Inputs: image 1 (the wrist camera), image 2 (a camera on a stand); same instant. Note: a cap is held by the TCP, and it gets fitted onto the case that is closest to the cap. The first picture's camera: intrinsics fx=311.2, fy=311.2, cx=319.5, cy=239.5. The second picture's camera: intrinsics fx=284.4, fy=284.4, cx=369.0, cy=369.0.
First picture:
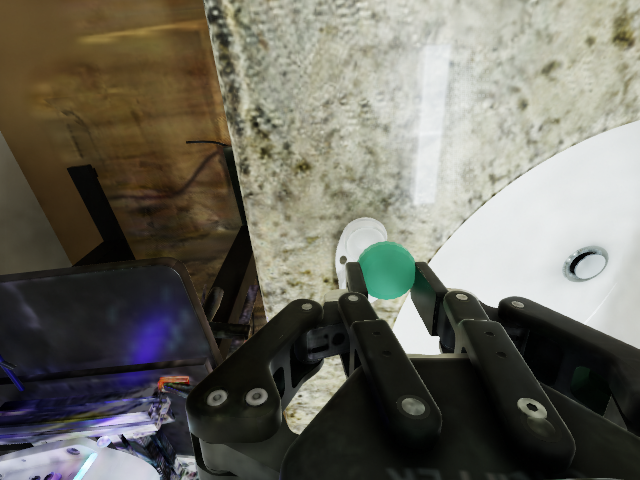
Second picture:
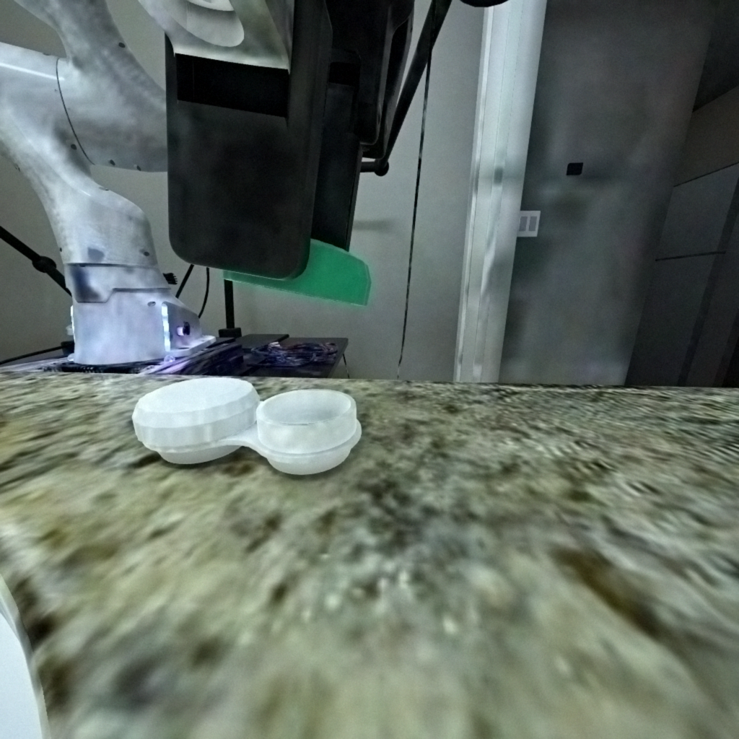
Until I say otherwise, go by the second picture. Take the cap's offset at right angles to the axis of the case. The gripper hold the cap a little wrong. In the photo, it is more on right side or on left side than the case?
Left side

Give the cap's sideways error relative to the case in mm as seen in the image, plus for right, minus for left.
-0.6 mm

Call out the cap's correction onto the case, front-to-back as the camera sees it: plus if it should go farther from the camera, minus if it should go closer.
+6.5 mm

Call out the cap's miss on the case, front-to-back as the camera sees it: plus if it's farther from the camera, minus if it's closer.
-6.5 mm

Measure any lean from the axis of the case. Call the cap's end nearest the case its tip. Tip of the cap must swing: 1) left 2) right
2

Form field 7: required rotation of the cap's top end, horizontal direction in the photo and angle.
Left, 11°

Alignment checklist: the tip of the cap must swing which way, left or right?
right
